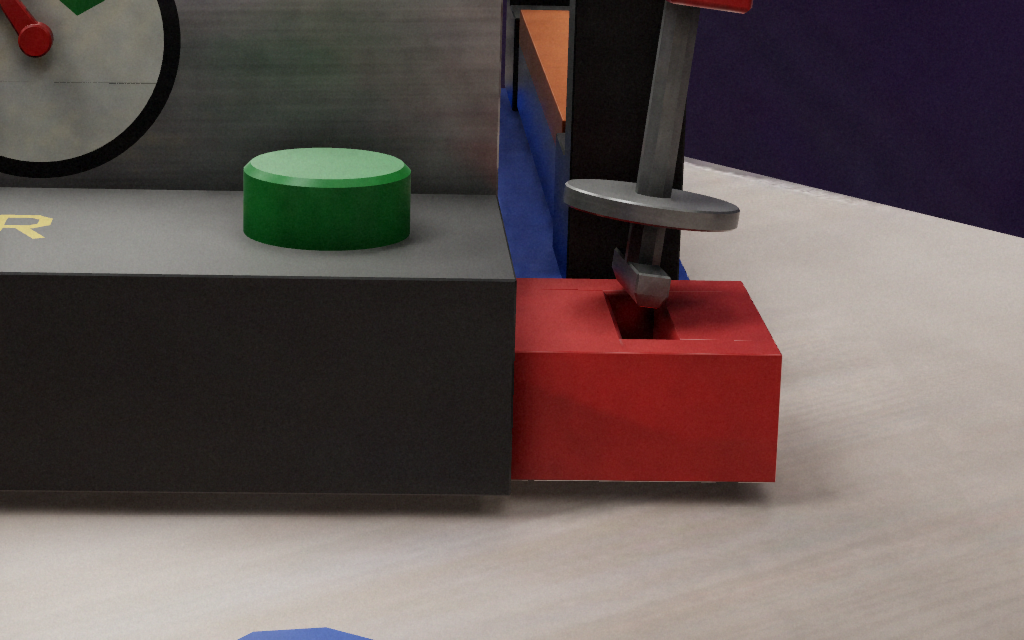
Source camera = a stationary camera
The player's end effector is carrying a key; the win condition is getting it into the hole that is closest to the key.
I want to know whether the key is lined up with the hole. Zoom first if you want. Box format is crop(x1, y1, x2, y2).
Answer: crop(320, 0, 800, 480)
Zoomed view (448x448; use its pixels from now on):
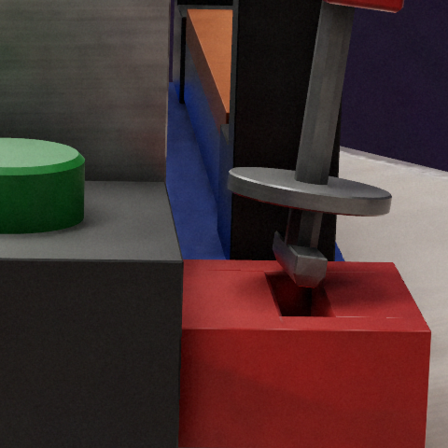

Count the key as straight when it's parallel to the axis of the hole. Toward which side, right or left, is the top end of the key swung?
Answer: right

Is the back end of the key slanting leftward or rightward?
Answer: It slants rightward.

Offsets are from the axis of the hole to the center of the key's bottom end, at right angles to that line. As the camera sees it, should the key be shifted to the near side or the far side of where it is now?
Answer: the near side

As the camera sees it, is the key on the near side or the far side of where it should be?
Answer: the far side

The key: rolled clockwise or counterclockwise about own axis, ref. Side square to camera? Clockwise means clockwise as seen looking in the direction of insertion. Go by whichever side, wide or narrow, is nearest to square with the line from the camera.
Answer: Counterclockwise

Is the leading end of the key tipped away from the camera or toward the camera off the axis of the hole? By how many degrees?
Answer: Toward, 6 degrees

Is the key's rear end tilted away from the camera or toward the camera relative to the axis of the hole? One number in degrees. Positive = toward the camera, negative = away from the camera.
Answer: -6

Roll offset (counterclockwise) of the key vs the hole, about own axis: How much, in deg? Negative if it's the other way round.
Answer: 2

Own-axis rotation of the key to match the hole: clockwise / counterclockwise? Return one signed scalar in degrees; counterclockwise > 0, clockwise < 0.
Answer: -2

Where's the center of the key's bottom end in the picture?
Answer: (296, 275)

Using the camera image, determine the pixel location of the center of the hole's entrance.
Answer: (298, 293)

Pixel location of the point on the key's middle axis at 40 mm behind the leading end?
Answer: (335, 24)

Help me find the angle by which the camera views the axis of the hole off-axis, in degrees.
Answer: 75 degrees

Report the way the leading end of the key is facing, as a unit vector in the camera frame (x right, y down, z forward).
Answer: [-0.15, 0.98, 0.17]

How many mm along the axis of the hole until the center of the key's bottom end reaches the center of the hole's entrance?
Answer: 2.1 mm

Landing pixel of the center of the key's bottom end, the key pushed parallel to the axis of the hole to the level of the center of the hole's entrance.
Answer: (295, 287)

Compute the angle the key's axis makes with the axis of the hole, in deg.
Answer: 9 degrees
